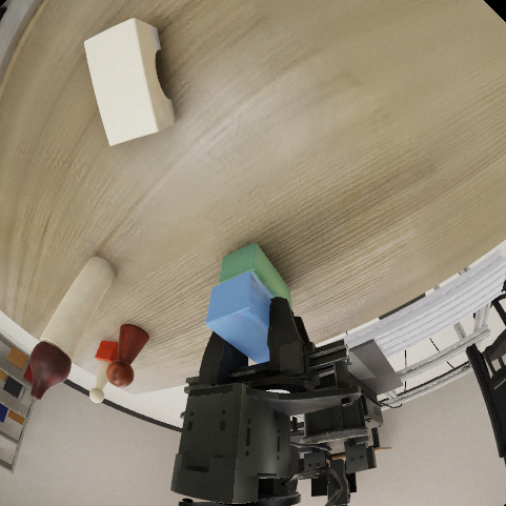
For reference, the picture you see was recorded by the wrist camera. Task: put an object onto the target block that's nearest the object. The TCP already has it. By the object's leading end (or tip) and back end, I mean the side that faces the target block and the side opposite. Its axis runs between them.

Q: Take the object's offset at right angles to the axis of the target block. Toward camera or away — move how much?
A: 8.3 mm away from the camera.
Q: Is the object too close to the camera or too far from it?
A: Too close
